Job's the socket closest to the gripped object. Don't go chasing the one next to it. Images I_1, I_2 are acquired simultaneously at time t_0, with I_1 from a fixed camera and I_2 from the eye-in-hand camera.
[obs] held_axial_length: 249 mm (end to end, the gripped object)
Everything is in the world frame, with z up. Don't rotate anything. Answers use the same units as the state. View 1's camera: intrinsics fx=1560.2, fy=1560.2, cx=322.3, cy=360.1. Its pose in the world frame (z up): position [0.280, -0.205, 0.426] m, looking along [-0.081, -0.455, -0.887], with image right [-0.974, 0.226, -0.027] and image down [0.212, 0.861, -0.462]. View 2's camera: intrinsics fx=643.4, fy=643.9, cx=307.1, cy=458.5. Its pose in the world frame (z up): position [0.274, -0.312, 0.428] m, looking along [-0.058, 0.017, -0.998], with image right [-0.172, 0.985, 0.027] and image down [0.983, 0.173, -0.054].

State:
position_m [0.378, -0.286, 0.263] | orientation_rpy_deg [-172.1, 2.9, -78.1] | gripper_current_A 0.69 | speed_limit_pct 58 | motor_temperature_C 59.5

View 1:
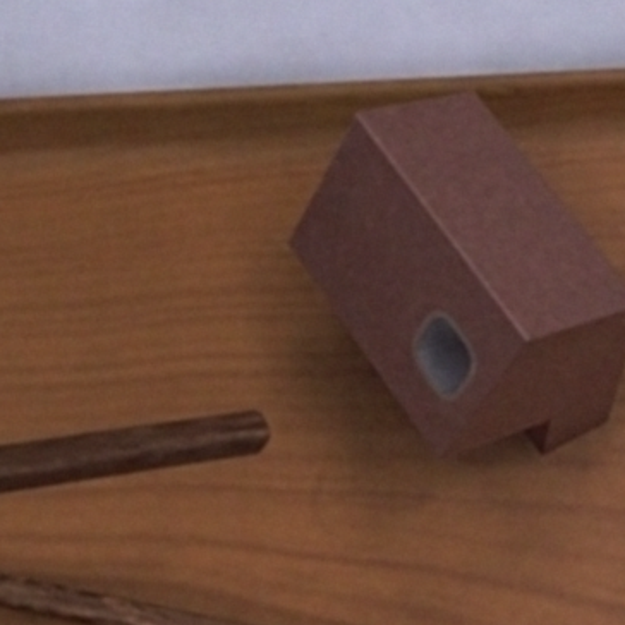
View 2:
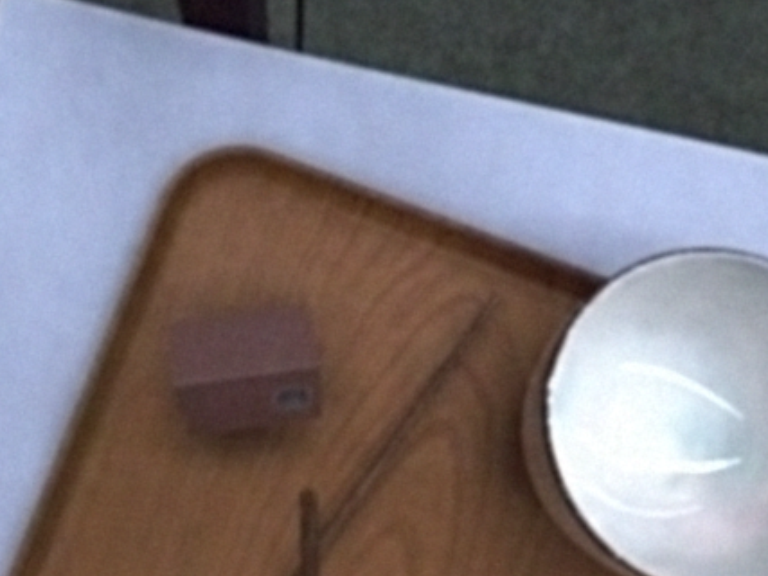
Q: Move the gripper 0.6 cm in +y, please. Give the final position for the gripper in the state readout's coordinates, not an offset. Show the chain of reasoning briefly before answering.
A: Now at [0.378, -0.286, 0.263]
Move by [0.000, 0.006, 0.000]
x: 0.378 + 0.000 = 0.378
y: -0.286 + 0.006 = -0.280
z: 0.263 + 0.000 = 0.263
Final answer: [0.378, -0.280, 0.263]
